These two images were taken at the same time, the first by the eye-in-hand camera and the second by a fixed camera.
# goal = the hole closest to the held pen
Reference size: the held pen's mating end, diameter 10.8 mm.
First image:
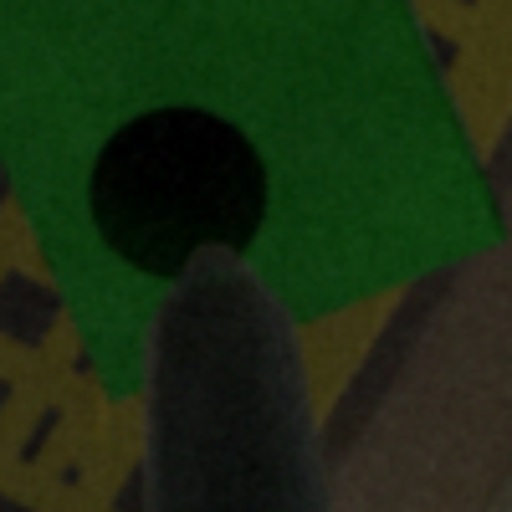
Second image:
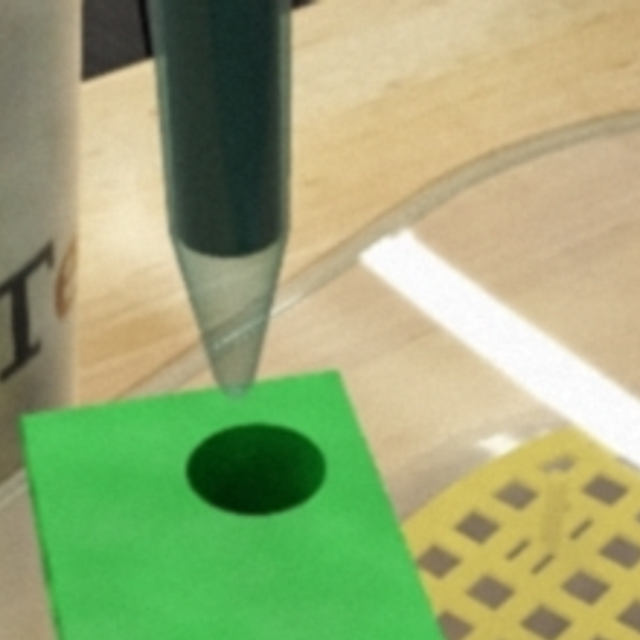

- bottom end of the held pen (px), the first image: (214,260)
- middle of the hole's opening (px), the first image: (178,193)
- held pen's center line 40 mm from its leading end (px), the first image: (233,478)
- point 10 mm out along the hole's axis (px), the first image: (181,235)
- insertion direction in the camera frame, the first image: [0.03, -0.15, 0.99]
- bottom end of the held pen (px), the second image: (235,392)
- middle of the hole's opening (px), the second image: (256,468)
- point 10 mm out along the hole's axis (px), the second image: (253,385)
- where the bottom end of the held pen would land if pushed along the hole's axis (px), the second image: (237,445)
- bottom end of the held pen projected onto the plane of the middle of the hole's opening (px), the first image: (211,232)

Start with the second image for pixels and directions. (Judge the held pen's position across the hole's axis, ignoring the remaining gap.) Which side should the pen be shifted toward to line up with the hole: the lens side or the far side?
the lens side

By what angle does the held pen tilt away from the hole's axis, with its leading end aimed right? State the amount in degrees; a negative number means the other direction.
0

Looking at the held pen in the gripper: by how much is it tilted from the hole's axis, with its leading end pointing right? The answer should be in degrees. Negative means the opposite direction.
0

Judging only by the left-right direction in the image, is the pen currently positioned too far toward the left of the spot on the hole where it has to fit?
Yes
